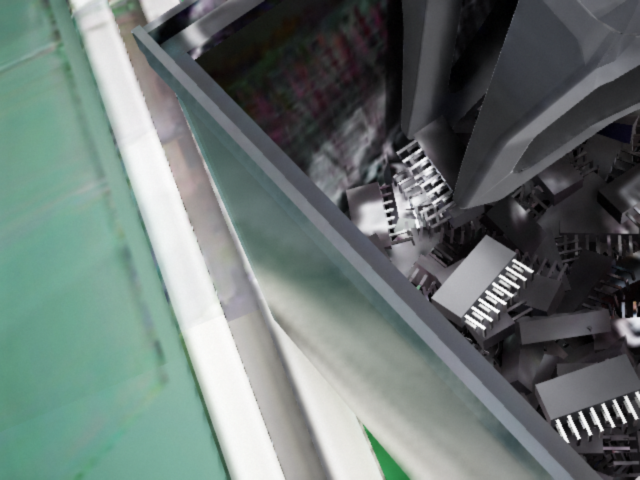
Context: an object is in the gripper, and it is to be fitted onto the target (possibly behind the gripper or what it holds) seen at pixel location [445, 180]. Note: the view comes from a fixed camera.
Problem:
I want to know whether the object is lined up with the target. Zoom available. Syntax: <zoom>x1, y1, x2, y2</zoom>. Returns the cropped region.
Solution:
<zoom>370, 100, 540, 270</zoom>
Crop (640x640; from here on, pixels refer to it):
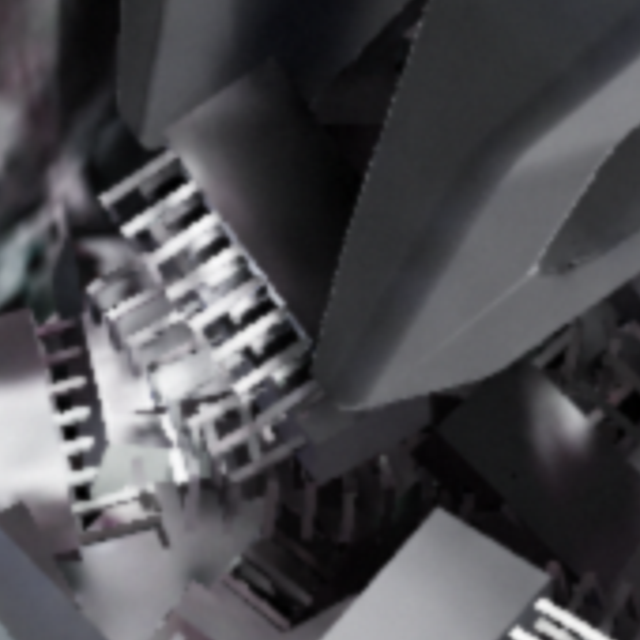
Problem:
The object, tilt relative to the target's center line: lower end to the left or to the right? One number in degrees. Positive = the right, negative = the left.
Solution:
4
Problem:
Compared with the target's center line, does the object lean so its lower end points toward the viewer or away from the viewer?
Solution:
away
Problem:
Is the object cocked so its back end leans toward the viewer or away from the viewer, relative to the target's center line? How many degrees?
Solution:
18° toward
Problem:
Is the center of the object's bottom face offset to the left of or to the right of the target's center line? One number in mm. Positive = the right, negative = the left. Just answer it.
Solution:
-0.2
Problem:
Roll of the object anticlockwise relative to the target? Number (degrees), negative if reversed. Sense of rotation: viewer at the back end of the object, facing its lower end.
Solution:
0
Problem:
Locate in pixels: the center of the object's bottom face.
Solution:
(278, 265)
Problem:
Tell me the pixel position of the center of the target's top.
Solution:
(285, 302)
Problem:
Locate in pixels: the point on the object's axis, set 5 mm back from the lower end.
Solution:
(270, 243)
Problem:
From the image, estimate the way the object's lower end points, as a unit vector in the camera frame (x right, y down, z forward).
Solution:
[0.21, 0.22, 0.95]
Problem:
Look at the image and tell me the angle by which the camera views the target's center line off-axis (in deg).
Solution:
34
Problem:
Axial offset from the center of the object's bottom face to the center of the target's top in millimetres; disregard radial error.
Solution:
4.1 mm
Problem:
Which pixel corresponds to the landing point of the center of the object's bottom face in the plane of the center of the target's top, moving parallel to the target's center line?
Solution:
(281, 302)
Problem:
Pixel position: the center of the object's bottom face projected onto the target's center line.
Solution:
(281, 266)
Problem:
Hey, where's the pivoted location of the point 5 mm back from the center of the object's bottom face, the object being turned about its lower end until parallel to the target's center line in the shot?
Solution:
(273, 220)
